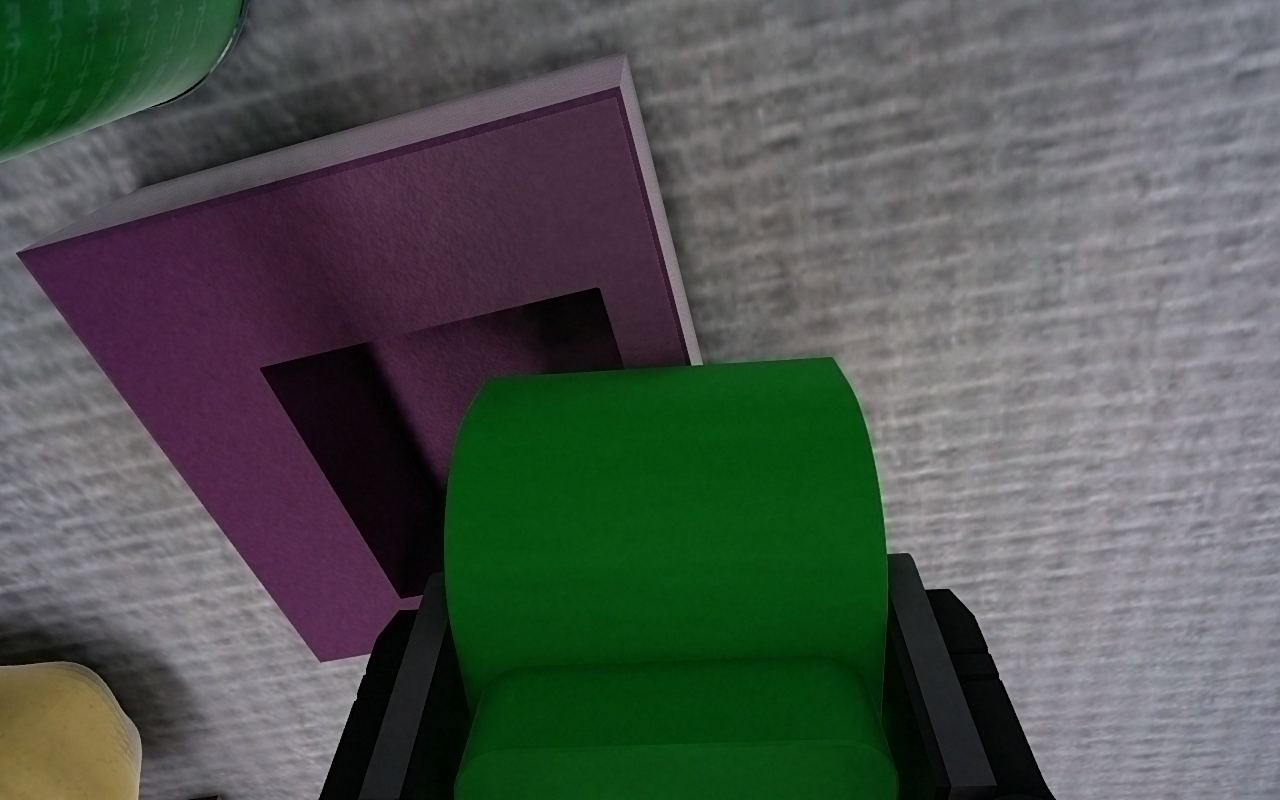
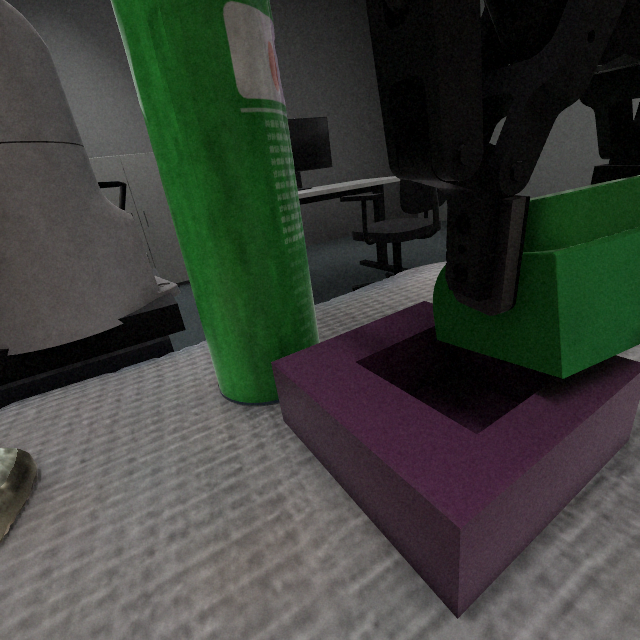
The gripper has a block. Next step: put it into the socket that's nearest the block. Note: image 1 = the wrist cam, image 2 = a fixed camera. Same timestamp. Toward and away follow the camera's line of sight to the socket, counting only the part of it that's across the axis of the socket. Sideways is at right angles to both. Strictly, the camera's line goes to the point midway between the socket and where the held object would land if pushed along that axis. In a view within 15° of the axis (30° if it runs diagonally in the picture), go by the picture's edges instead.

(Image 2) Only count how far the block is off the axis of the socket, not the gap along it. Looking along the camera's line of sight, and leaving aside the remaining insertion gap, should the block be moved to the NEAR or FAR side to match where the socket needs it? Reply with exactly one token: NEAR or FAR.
NEAR

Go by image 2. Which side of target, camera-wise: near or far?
Far.

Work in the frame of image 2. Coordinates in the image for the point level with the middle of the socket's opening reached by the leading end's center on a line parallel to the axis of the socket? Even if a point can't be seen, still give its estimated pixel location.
(542, 346)

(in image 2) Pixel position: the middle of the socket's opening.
(460, 360)

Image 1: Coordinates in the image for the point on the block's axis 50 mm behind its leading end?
(668, 718)

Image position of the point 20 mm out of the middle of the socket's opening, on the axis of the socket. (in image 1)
(464, 537)

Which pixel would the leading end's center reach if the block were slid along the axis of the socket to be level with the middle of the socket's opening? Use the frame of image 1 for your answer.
(667, 492)

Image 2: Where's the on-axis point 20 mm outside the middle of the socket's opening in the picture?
(461, 315)

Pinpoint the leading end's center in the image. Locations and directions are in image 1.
(668, 512)

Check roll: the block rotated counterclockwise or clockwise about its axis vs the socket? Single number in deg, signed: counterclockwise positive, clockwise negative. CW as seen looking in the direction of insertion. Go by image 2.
-10

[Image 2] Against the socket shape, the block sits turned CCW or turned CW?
CW

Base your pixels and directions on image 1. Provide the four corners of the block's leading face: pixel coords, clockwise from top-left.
(485, 378), (834, 356), (828, 630), (529, 641)

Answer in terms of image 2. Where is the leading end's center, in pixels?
(544, 333)

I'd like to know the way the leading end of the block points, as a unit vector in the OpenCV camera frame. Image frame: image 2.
[0.21, 0.95, 0.23]

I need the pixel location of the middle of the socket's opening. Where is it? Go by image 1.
(486, 464)

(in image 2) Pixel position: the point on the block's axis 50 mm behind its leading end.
(536, 206)

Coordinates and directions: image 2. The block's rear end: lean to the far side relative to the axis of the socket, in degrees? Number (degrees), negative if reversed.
6

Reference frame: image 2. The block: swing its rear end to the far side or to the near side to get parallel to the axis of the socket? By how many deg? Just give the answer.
Near side, 6°

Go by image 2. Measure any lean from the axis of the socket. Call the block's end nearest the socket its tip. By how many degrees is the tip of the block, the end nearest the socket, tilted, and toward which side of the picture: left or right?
8° to the right

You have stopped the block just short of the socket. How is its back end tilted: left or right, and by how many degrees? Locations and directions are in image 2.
Left, 8°
